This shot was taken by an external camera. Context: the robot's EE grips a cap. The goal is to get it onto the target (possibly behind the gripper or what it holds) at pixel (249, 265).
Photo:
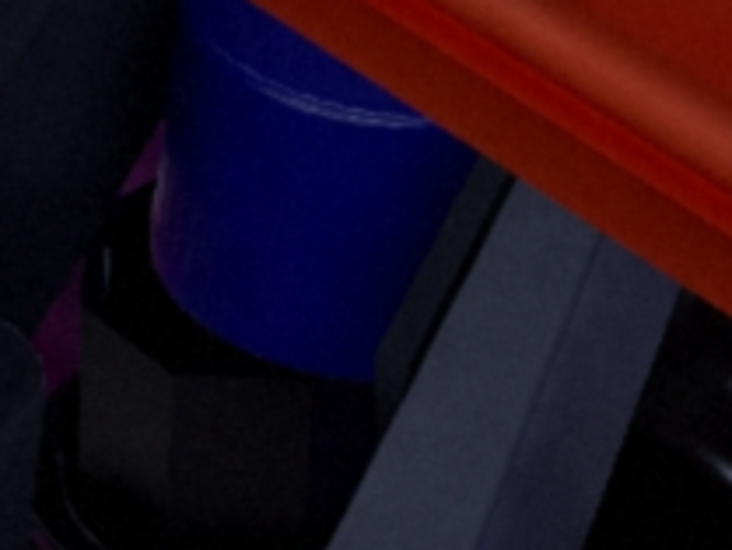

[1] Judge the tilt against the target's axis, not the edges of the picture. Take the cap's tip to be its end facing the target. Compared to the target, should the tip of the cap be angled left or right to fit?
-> Right.
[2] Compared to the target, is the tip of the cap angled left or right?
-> Left.
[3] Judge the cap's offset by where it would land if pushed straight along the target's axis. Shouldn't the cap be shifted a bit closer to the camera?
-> No
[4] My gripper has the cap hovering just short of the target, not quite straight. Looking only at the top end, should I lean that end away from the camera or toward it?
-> Toward the camera.
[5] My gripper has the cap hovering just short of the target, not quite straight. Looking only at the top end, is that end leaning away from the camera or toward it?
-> Away from the camera.
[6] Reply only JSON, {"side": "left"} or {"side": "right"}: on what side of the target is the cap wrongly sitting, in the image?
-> {"side": "right"}
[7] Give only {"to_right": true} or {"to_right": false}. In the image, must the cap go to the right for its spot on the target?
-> {"to_right": false}
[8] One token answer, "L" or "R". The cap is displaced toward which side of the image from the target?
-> R
